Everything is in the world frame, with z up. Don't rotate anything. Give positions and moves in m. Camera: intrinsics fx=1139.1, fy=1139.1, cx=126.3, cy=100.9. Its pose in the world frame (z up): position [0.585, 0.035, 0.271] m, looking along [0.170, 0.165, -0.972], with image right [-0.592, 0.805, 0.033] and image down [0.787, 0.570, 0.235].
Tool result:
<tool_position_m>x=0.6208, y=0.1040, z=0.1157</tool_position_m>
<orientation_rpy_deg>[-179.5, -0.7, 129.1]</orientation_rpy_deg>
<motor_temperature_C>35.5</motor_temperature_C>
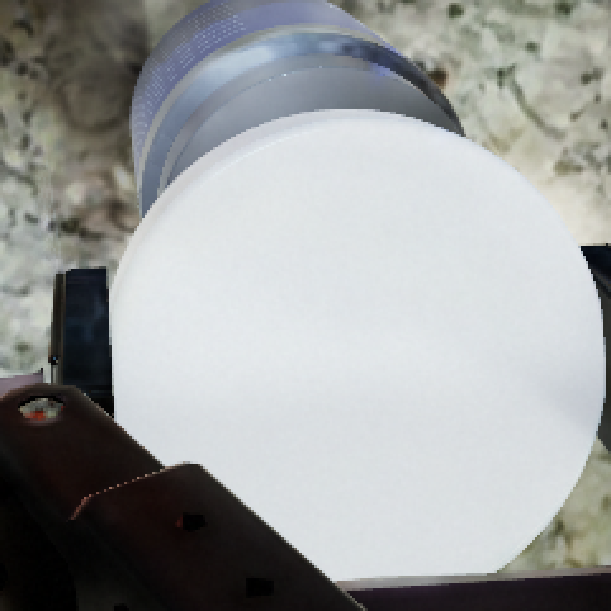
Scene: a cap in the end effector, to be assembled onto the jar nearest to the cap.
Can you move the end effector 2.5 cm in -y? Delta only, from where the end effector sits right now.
x=0.0000, y=-0.0250, z=0.0000
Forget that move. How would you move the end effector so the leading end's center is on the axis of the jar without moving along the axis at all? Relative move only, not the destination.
x=-0.0046, y=0.0052, z=0.0000
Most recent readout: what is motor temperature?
35.5 C
